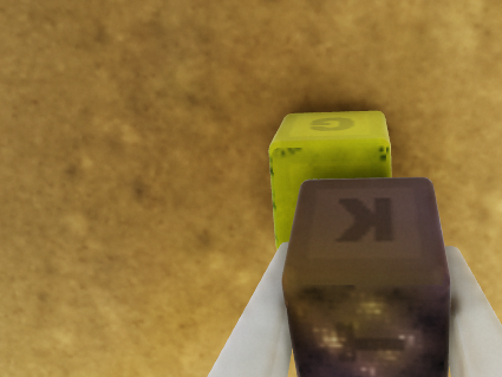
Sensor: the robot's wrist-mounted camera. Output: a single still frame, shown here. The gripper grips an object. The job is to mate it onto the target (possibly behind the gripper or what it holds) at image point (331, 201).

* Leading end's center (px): (368, 225)
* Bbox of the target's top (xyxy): [268, 143, 391, 256]
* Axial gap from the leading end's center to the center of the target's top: 0.005 m
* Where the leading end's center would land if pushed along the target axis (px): (368, 217)
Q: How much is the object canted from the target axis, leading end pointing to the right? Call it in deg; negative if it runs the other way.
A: 1
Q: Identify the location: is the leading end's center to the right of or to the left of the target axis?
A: Right
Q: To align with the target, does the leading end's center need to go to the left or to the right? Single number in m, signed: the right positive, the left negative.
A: -0.011
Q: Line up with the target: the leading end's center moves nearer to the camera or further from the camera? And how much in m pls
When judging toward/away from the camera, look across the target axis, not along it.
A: 0.005 m nearer
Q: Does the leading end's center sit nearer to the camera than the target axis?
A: No
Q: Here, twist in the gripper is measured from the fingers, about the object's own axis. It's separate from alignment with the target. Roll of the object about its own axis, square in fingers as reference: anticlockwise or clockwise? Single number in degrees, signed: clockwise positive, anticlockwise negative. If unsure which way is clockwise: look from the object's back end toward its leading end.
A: -3
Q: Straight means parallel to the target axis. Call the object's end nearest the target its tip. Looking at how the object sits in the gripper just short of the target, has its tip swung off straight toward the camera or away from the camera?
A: Its tip has swung 15° toward the camera.
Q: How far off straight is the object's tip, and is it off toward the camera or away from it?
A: 15°, toward the camera
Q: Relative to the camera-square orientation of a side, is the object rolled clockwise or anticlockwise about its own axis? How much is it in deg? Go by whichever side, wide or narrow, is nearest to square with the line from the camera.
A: 3° anticlockwise
